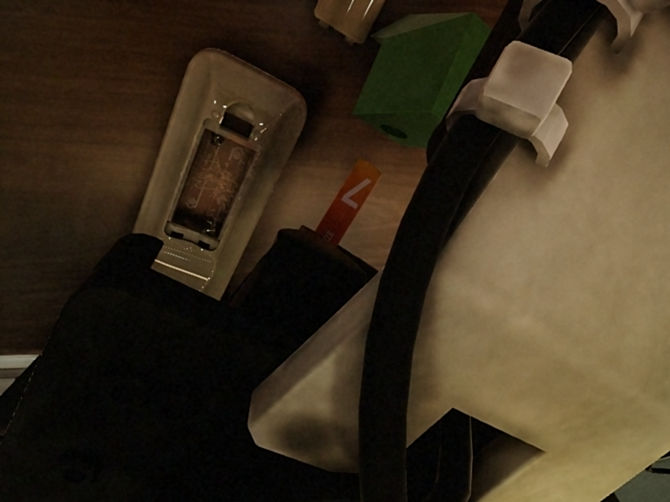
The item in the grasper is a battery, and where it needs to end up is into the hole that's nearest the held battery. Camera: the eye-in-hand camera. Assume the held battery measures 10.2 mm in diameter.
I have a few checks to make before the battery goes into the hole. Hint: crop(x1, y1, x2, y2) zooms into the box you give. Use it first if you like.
crop(280, 90, 470, 280)
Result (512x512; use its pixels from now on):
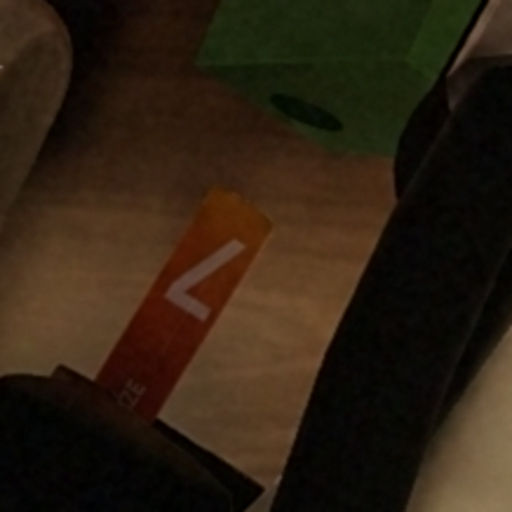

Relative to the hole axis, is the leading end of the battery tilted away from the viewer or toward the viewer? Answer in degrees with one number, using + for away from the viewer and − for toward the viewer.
-3

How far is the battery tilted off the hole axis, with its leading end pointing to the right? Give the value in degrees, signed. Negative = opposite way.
9

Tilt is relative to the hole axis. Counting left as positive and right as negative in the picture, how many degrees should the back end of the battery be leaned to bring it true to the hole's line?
-9°

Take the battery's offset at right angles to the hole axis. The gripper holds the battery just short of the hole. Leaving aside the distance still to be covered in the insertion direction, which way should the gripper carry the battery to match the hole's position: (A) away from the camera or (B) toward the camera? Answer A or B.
A

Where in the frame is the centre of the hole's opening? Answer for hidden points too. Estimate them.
x=305, y=113

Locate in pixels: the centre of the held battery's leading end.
x=245, y=204

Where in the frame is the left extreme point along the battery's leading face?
x=213, y=184

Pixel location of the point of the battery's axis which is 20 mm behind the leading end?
x=167, y=330

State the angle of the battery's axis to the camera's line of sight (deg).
84°

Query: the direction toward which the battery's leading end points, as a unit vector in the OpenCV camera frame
[0.53, -0.84, -0.12]

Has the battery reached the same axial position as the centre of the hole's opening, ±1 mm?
no

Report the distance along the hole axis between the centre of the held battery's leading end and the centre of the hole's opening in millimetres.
15 mm

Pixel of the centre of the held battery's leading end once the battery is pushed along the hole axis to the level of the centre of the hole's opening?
x=290, y=102

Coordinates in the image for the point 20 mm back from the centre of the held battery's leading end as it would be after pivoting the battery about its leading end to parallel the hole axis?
x=187, y=340
